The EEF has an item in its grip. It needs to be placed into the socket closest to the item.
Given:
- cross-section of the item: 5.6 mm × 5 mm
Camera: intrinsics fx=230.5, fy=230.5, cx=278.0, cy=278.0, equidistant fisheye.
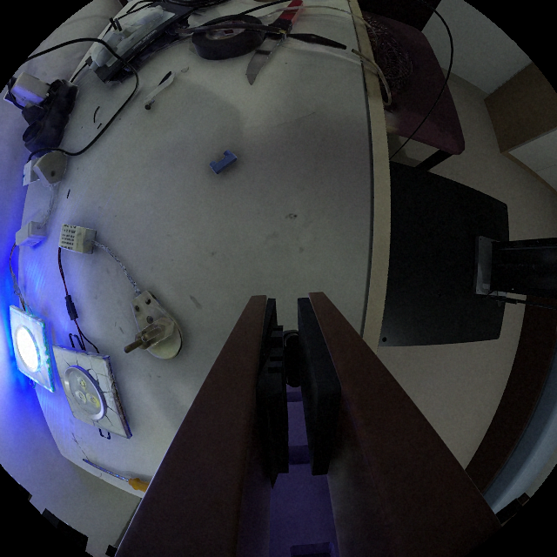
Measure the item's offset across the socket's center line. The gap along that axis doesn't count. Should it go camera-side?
No.

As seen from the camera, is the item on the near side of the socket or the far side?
near

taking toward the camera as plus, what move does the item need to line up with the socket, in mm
-2 mm

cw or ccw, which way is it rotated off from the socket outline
ccw

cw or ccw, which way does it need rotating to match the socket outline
cw

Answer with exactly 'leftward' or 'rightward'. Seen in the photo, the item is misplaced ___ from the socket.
leftward

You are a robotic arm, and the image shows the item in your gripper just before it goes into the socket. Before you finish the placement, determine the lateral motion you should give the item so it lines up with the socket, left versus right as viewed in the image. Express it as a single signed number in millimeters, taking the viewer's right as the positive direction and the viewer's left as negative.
+2 mm

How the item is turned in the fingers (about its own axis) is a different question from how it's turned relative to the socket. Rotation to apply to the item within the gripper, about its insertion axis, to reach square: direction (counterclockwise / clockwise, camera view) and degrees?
clockwise, 11°

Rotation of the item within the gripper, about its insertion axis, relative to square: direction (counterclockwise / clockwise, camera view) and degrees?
counterclockwise, 11°

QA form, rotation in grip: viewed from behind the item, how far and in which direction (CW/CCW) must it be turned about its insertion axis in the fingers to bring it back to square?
11° CW
